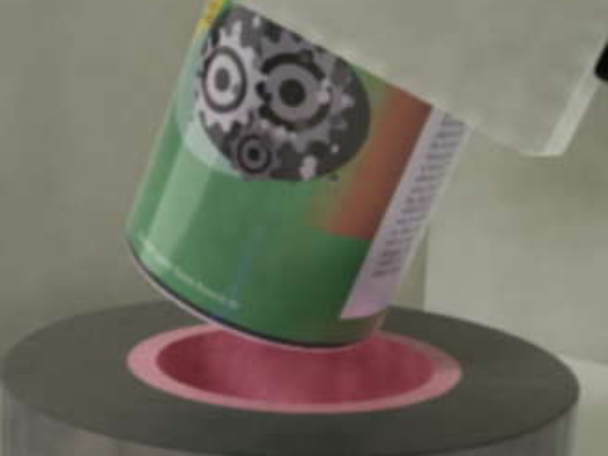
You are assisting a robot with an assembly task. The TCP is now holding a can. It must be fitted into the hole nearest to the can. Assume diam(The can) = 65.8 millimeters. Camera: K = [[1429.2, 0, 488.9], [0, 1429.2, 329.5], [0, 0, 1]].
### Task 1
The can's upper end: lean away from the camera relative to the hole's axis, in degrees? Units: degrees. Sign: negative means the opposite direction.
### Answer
-14
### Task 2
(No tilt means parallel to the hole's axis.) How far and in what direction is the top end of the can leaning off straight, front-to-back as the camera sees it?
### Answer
14° toward the camera
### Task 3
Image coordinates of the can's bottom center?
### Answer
x=254, y=279
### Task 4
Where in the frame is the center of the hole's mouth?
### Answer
x=297, y=361
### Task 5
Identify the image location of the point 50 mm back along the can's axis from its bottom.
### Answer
x=328, y=99
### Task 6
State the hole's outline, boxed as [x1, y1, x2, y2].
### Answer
[156, 326, 434, 403]
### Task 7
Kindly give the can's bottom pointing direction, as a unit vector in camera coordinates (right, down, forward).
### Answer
[-0.41, 0.82, 0.40]
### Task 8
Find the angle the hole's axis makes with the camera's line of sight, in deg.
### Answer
74°
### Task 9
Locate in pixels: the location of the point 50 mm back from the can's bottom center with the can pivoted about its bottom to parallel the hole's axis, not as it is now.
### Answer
x=261, y=73
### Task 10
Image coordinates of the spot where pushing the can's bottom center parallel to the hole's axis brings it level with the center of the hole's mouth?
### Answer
x=251, y=358
